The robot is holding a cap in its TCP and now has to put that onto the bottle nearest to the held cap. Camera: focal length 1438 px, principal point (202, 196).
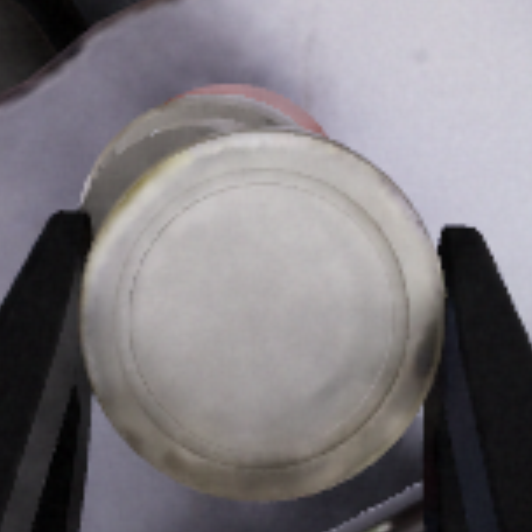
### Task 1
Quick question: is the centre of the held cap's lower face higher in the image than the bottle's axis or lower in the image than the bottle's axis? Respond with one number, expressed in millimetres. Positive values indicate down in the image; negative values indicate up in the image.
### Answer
3.2
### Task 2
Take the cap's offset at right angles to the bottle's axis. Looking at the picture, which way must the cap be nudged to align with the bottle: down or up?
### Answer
Up
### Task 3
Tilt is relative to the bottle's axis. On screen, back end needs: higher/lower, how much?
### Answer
Lower, 4.0°
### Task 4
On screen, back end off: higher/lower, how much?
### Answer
Higher, 4.0°
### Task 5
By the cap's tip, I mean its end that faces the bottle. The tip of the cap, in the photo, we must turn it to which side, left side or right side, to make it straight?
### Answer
right
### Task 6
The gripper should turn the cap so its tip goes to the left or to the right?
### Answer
So the tip goes to the right.
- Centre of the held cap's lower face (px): (261, 299)
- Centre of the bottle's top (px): (196, 254)
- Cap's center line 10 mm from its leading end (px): (259, 319)
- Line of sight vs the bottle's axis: 14.0°
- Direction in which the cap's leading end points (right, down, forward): [0.06, -0.10, 0.99]
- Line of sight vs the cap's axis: 9.9°
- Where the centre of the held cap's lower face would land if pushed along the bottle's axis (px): (265, 289)
